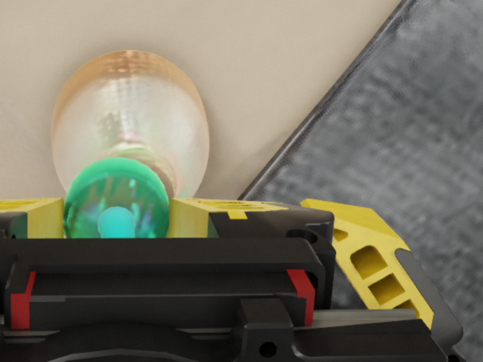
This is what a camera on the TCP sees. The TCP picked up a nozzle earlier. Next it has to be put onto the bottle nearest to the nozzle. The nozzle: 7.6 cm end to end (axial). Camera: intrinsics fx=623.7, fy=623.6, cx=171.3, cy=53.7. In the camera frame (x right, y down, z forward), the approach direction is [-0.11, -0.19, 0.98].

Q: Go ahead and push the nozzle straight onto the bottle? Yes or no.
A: No. Shift the nozzle 6.8 mm to the right and 2.9 mm further from the camera. Then push it straight on.
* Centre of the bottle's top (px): (137, 197)
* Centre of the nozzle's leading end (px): (116, 205)
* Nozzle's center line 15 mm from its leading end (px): (116, 227)
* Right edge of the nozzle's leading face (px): (168, 199)
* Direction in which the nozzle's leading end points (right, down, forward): [-0.09, -0.19, 0.98]
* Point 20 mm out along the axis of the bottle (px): (141, 225)
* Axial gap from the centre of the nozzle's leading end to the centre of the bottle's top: 10.7 mm
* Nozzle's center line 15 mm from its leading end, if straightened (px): (117, 227)
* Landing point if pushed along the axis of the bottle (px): (115, 191)
